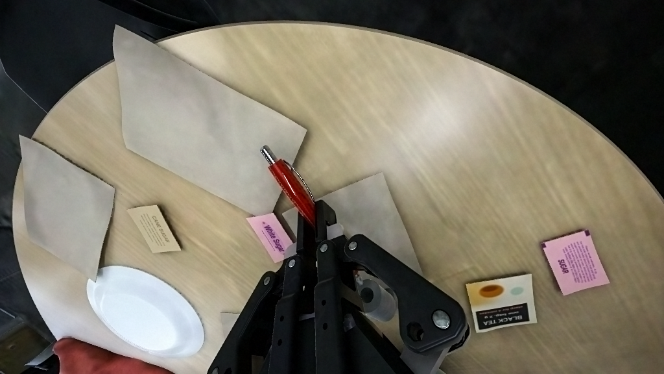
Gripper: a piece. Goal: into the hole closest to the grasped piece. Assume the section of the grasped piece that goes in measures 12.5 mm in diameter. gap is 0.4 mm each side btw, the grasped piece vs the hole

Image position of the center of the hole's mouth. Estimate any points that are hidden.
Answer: [366, 295]
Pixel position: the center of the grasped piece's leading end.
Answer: [361, 283]
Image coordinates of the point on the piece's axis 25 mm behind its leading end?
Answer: [347, 264]
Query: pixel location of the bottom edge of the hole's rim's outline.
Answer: [367, 303]
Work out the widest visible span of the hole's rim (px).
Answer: 16
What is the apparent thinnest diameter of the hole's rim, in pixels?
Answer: 13
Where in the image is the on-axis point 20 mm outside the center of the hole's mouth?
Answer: [357, 288]
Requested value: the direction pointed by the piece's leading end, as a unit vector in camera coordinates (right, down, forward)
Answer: [0.51, 0.80, 0.31]
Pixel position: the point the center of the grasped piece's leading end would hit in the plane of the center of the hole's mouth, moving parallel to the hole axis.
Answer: [369, 289]
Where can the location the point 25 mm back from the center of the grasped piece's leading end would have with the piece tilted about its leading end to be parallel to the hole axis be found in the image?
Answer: [347, 273]
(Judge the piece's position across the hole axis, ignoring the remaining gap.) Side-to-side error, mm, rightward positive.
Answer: 3.1 mm
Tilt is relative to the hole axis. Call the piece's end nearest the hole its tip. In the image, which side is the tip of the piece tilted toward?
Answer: Right
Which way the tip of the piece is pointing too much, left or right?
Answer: It points too much to the right.
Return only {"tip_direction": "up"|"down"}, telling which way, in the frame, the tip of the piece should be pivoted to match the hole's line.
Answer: {"tip_direction": "up"}
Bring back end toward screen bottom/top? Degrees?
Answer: Toward screen bottom, 20°
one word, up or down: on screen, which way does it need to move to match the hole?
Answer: down
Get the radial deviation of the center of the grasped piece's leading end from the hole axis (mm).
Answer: 5.5
